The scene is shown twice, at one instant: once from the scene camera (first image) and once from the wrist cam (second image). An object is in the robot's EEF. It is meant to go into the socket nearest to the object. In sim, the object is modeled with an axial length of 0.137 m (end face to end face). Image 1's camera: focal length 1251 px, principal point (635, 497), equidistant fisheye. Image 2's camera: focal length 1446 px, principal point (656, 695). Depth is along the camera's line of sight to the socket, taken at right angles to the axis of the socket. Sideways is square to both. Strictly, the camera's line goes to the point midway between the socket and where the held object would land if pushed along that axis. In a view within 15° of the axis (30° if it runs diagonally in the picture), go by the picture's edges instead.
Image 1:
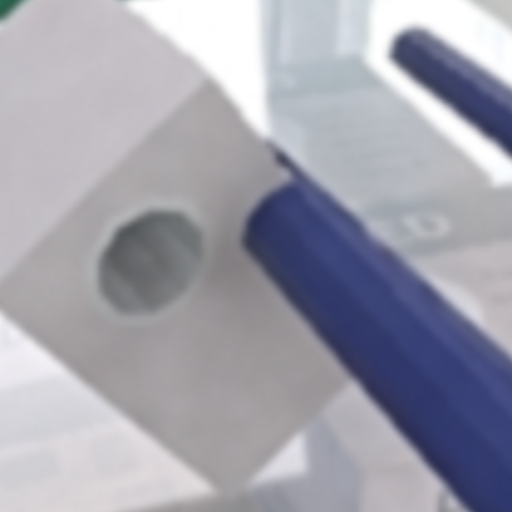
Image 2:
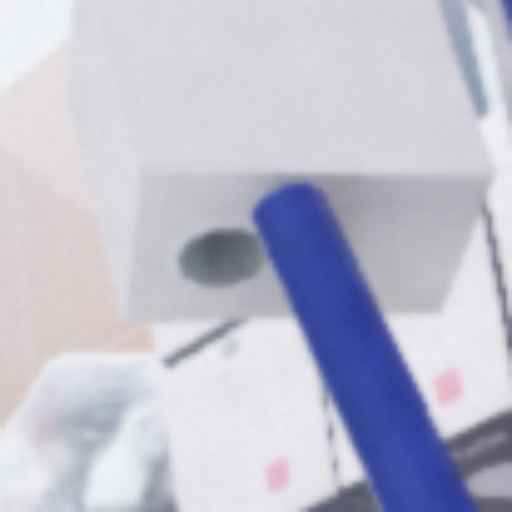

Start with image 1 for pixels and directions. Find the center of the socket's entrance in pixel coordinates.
(151, 263)
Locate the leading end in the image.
(283, 221)
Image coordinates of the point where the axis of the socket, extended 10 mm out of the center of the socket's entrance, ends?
(206, 325)
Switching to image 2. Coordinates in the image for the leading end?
(288, 208)
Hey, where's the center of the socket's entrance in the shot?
(222, 258)
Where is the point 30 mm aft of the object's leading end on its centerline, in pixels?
(406, 464)
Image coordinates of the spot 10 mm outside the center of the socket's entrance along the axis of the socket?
(244, 336)
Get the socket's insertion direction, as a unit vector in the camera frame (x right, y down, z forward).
[-0.31, -0.90, 0.30]
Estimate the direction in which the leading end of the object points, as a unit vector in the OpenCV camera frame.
[-0.43, -0.89, 0.17]
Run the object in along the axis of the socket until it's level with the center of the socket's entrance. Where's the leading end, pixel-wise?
(283, 193)
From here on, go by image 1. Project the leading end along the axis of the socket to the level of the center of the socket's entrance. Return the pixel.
(271, 210)
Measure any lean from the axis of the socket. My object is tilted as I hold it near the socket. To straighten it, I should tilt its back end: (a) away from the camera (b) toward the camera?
b
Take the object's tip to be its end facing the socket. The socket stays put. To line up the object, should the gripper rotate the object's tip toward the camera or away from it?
Rotate the tip 9° away from the camera.
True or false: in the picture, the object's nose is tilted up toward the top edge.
True
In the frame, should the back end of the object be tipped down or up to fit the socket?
up
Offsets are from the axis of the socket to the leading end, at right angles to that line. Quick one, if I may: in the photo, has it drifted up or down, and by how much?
Up, 10 mm
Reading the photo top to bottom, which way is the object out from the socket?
Toward the top
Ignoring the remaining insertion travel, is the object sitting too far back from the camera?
Yes.
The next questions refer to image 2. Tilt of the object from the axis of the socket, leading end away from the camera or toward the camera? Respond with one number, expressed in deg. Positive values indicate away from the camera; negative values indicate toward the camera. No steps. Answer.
-6
